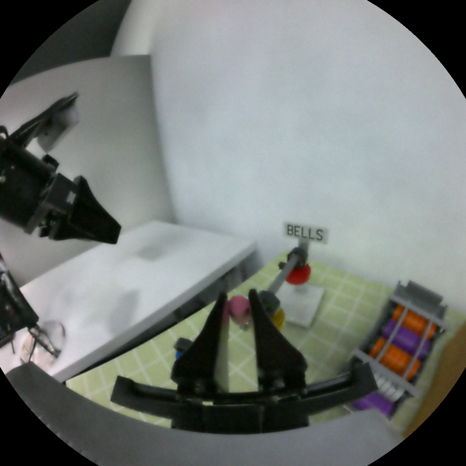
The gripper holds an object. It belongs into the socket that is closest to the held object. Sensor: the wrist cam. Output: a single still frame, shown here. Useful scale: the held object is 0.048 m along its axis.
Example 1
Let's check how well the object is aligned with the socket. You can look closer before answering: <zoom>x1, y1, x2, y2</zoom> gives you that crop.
<zoom>200, 280, 300, 380</zoom>
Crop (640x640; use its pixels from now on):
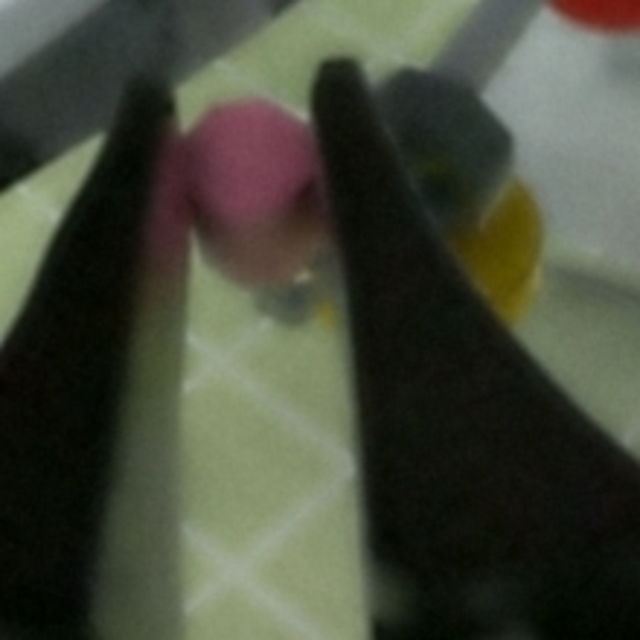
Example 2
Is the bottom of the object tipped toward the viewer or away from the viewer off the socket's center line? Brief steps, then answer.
If it were straight, the object would be seen about 36° from end-on
It's seen about 21° from end-on
Its upper end leans 36 - 21 = 15° toward the viewer, so its bottom points away from the viewer
=> away
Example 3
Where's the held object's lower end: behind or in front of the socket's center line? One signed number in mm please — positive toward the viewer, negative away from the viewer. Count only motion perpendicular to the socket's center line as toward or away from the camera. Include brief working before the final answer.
Bottom at [271, 305], socket at [299, 263]
Gap along the axis ≈ 2.7 mm
Pushed straight in, it lands at [273, 315]
Its miss has a component of 47.6 px toward the viewer
Scale that way ≈ 5.15 px/mm
Offset = 47.6 / 5.15 = 9.2 mm
=> +9.2
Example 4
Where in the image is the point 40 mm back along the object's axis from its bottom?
[250, 186]
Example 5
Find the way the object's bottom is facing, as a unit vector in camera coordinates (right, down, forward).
[0.10, 0.77, 0.63]
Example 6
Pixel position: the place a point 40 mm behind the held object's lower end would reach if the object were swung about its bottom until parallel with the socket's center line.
[241, 120]
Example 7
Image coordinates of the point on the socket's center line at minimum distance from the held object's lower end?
[298, 253]
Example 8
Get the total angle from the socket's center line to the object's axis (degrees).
15 deg
